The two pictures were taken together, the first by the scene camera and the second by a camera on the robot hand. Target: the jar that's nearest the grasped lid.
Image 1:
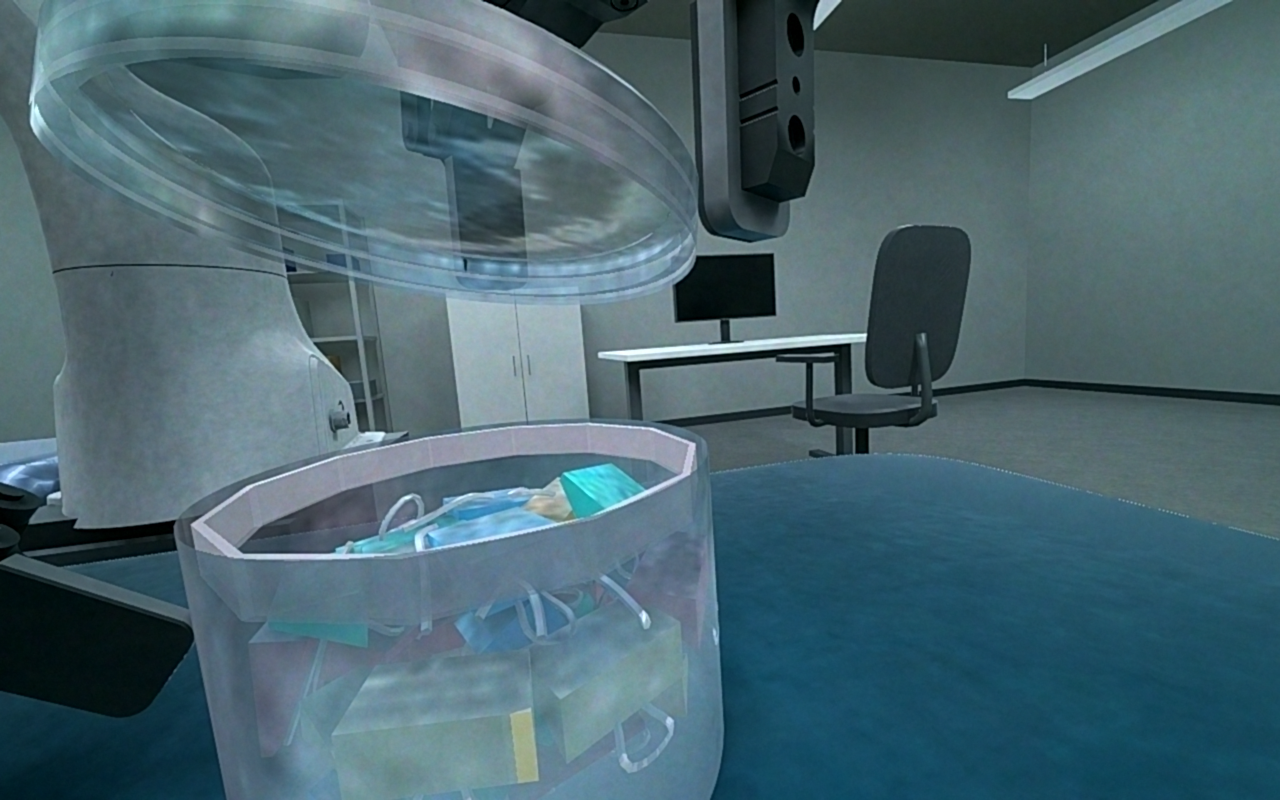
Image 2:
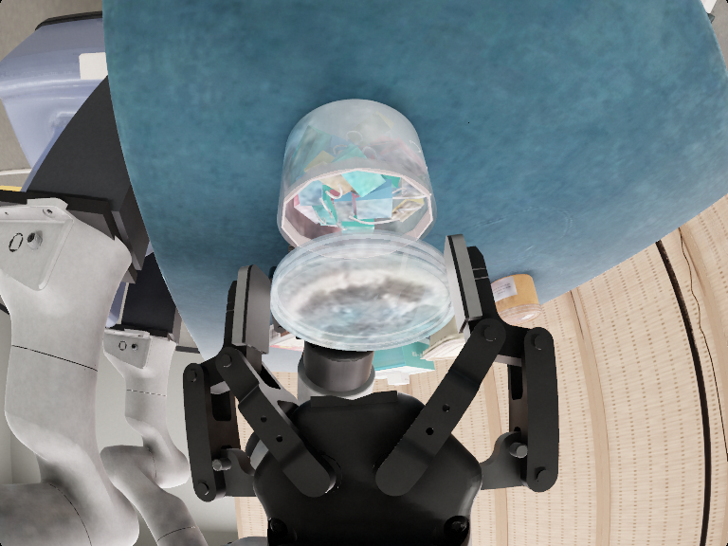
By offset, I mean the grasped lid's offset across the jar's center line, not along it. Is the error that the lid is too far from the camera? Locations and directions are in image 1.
No

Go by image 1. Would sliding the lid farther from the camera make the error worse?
No

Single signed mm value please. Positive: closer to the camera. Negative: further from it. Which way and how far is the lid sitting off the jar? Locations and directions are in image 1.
2.5

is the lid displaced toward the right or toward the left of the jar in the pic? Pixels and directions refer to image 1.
toward the left

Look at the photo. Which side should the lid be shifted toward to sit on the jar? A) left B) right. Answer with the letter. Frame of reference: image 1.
B

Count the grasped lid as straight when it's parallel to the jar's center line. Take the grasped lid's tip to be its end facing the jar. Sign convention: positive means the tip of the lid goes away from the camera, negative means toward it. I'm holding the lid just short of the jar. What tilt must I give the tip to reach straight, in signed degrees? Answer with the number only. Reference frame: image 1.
6

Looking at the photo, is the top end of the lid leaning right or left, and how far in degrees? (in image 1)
Right, 10°

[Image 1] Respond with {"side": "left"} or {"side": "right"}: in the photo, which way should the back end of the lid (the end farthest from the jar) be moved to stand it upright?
{"side": "left"}

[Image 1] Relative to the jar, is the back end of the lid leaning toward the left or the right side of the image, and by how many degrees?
Toward the right side, 10 degrees
